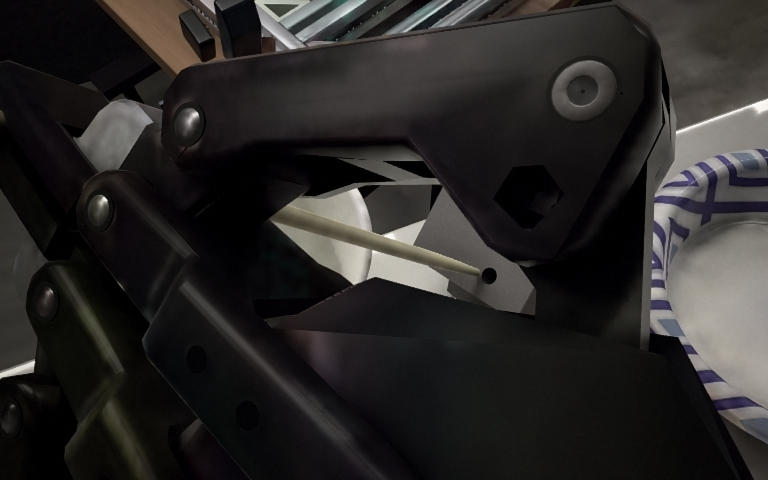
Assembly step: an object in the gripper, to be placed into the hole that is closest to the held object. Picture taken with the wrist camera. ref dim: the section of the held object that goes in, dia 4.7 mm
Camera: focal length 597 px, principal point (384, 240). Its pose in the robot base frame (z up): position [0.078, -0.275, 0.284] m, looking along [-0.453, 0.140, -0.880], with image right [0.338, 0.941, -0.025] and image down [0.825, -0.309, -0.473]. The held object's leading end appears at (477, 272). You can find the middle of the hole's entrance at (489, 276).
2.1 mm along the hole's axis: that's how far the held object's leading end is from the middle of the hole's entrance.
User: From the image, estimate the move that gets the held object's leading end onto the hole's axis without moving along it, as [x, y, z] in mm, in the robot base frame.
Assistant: [2.8, 2.2, 1.7]

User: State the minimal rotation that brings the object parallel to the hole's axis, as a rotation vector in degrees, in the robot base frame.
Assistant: [0, 0, 0]

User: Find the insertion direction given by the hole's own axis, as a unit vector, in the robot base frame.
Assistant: [0.00, 0.61, -0.79]

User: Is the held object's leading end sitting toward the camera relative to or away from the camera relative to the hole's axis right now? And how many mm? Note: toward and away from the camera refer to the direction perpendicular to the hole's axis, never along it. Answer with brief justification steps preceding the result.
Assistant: Leading end at (477, 272), hole at (489, 276)
Gap along the axis ≈ 2.1 mm
Pushed straight in, it lands at (480, 273)
Its miss has a component of 9.2 px away from the camera
Scale that way ≈ 2.32 px/mm
Offset = 9.2 / 2.32 = 4.0 mm
Answer: 4.0 mm away

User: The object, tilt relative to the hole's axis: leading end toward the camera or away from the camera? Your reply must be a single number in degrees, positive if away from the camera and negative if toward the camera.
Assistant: 0

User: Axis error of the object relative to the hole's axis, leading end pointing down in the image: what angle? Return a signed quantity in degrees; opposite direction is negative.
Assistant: 0

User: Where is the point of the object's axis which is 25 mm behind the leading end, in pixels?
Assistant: (443, 262)

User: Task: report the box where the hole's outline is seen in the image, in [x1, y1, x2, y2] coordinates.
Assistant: [481, 267, 496, 284]

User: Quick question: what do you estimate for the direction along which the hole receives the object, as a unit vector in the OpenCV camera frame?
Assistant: [0.60, 0.18, 0.78]

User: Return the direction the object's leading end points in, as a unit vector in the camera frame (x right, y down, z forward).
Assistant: [0.60, 0.19, 0.78]

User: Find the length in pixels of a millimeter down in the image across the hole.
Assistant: 2.6

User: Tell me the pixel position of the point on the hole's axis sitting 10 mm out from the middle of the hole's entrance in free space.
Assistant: (476, 272)

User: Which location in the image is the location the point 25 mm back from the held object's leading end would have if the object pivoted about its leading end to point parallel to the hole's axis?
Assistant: (443, 262)

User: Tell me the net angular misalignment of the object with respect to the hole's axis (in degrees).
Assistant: 1
